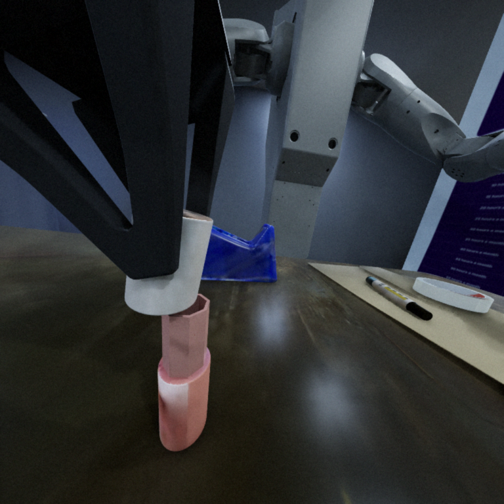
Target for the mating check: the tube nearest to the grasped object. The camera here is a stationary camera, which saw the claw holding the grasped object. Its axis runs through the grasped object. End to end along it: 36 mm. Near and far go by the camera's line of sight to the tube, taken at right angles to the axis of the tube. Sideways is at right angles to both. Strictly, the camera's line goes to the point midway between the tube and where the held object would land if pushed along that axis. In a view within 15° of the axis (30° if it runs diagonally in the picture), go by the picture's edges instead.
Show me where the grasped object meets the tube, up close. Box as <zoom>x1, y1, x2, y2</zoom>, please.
<zoom>60, 230, 260, 430</zoom>
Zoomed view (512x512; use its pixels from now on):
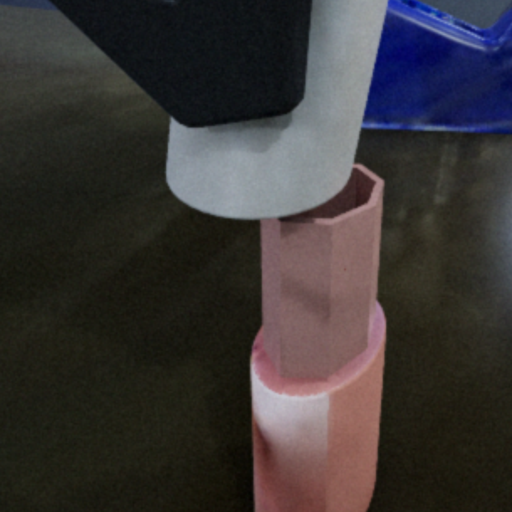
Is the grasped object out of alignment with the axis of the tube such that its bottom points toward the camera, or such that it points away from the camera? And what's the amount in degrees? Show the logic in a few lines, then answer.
If it were straight, the grasped object would be seen about 61° from end-on
It's seen about 57° from end-on
Its back end leans 61 - 57 = 4° toward the camera, so its bottom points away from the camera
=> Away, 4°
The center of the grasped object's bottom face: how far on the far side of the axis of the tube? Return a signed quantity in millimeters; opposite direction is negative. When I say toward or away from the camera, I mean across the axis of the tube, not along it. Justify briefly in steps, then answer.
Bottom at (267, 168), tube at (326, 189)
Gap along the axis ≈ 6.9 mm
Pushed straight on, it lands at (268, 205)
Its miss has a component of 8.2 px toward the camera
Scale that way ≈ 3.23 px/mm
Offset = 8.2 / 3.23 = 2.5 mm
=> -2.5
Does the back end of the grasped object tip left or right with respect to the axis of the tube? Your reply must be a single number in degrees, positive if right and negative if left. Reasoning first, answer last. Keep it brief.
Bottom at (267, 168)
10 mm back along its center line: (276, 113)
If it were straight, that would be at (267, 111)
The difference has a component of 9.8 px right
At about 7.23 px/mm, that's 9.8 / 7.23 = 1.4 mm
Its back end leans asin(1.4 / 10) = 8° that way, so its bottom points left
=> 8
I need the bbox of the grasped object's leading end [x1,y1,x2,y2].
[166, 129, 350, 222]
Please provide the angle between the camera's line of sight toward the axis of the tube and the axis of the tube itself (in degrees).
58°
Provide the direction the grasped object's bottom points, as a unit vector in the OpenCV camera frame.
[-0.27, 0.93, 0.23]
